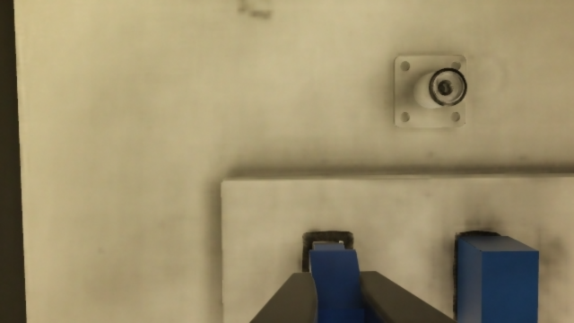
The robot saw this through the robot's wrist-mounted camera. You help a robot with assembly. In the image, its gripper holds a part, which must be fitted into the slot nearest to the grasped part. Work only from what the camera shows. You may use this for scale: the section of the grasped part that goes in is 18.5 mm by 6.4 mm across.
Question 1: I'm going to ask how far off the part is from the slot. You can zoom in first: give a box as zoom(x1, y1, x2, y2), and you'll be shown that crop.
zoom(220, 143, 400, 323)
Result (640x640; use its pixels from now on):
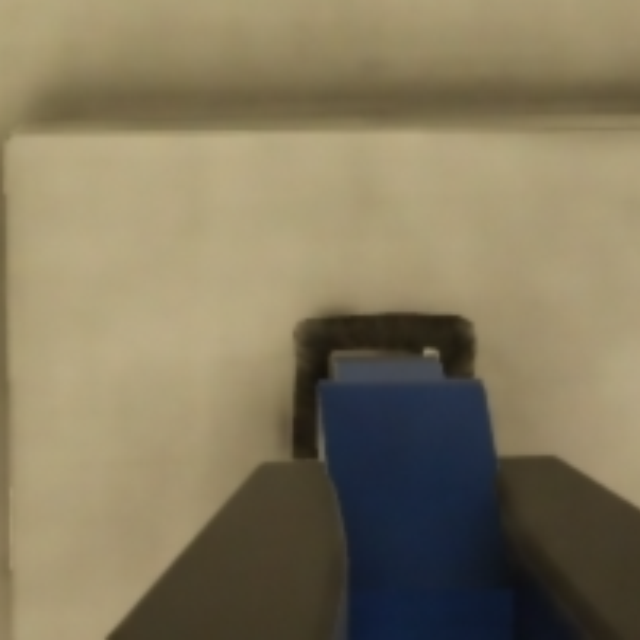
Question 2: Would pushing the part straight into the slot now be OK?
Not yet. Tilt the part's rear end 3° towards the camera, pivoting on its leading end. Shift the part 1.9 mm away from the camera. Then guide it straight in.
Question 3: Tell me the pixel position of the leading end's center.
(386, 498)
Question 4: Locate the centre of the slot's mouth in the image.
(384, 492)
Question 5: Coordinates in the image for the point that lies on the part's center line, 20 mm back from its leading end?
(416, 629)
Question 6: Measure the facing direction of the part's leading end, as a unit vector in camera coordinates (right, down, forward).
[-0.01, -0.13, 0.99]
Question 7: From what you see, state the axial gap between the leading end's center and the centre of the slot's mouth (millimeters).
7.6 mm
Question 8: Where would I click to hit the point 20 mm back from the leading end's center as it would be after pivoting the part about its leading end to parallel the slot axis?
(417, 606)
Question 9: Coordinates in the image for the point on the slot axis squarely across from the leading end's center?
(394, 526)
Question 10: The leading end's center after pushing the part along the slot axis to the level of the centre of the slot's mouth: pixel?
(377, 466)
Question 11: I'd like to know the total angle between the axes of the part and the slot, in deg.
4°
